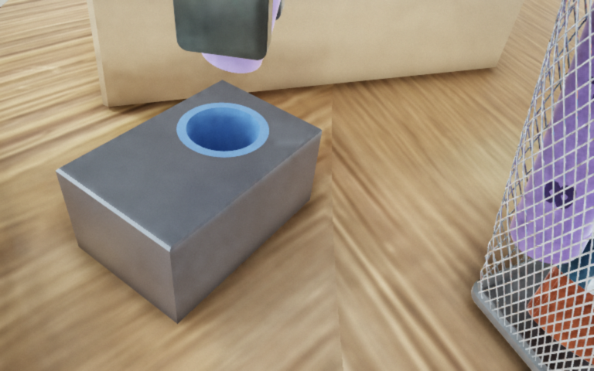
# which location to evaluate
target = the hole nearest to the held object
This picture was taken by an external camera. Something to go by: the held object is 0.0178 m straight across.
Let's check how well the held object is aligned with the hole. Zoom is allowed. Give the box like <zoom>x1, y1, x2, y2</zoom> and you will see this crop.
<zoom>150, 0, 340, 190</zoom>
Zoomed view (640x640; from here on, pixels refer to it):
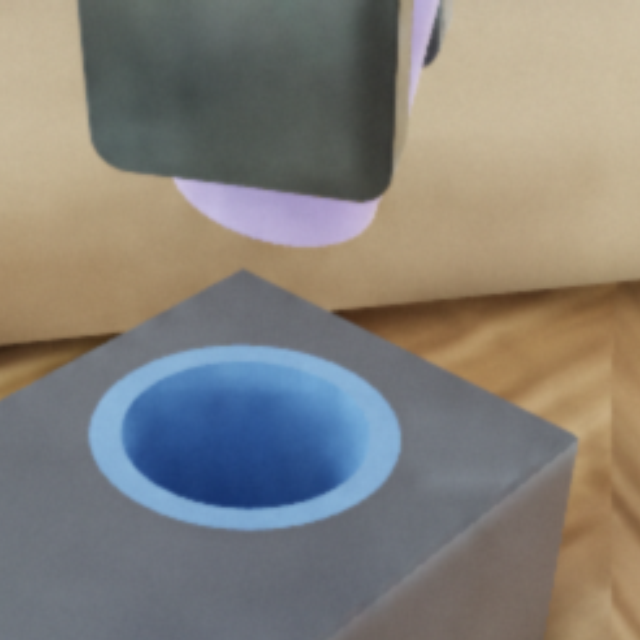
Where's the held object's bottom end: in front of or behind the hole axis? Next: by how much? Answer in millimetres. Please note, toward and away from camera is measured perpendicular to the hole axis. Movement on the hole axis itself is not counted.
0.4 mm in front
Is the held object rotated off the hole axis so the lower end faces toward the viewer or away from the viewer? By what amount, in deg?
3 degrees away
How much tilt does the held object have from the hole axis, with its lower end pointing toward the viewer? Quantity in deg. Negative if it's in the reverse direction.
-3
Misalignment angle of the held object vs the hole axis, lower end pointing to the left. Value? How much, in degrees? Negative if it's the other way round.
10
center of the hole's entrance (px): (247,431)
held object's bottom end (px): (273,187)
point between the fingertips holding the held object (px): (281,98)
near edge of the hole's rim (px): (245,509)
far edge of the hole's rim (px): (248,361)
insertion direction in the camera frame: [-0.11, 0.73, 0.67]
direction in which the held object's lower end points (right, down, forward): [-0.29, 0.68, 0.68]
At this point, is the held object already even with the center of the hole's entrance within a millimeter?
no
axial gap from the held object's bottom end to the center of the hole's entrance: 24.4 mm
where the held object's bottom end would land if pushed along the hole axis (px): (269,434)
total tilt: 11 degrees
